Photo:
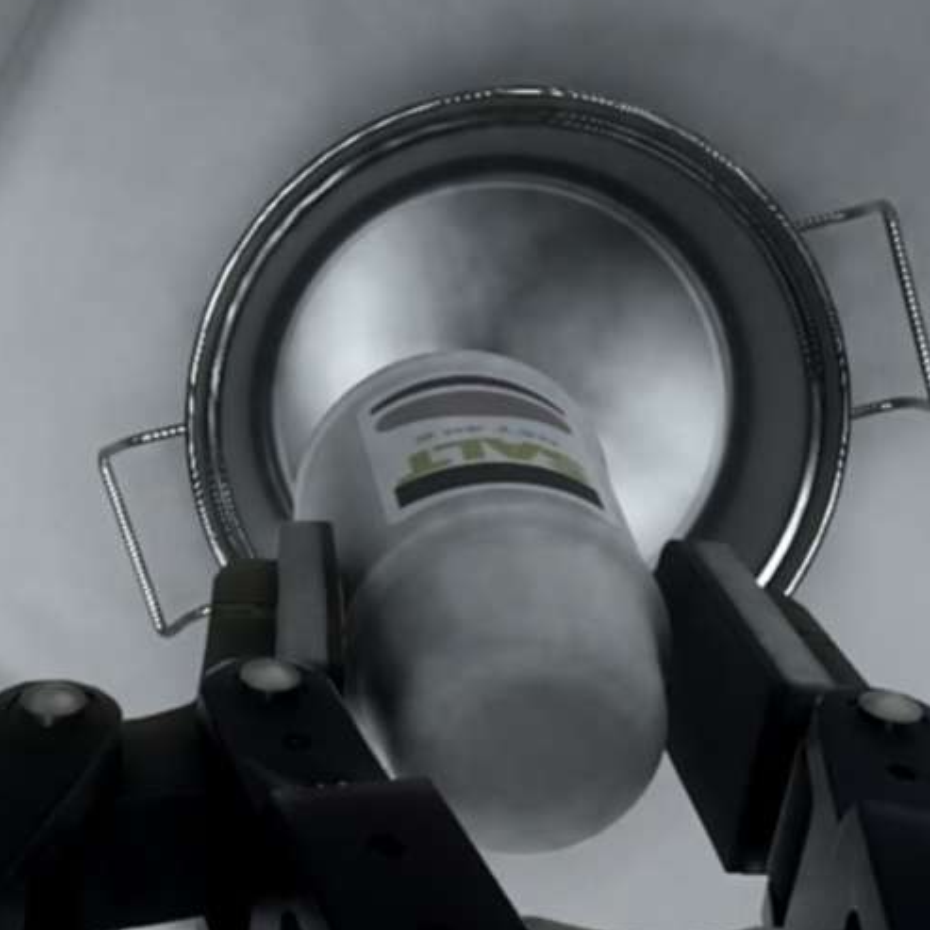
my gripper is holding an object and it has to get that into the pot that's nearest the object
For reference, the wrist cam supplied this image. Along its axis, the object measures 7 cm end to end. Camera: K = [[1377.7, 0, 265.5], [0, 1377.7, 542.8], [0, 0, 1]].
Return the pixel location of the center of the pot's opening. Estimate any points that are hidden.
(509, 427)
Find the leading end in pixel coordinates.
(449, 500)
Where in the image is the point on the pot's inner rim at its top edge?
(519, 95)
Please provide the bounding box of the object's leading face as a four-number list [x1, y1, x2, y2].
[293, 348, 604, 639]
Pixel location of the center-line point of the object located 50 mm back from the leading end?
(502, 661)
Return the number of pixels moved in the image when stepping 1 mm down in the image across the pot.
6.6
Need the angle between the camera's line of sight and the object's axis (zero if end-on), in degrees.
23°
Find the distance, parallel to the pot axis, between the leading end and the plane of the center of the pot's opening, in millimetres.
Hard to tell from nearly end-on: roughly 0 to 21 mm. A look from the side would settle it.
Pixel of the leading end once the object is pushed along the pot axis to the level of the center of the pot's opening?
(447, 492)
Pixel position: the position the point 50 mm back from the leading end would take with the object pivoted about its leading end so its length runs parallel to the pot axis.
(460, 562)
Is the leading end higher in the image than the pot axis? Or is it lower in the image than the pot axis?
lower
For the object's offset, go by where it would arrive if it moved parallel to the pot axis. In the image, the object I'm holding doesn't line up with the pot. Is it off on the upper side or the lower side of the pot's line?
lower
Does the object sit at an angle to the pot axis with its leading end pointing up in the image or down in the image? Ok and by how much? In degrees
up, 13°
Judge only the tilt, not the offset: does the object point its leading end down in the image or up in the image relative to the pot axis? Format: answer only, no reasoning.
up
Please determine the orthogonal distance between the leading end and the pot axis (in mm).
13.5 mm
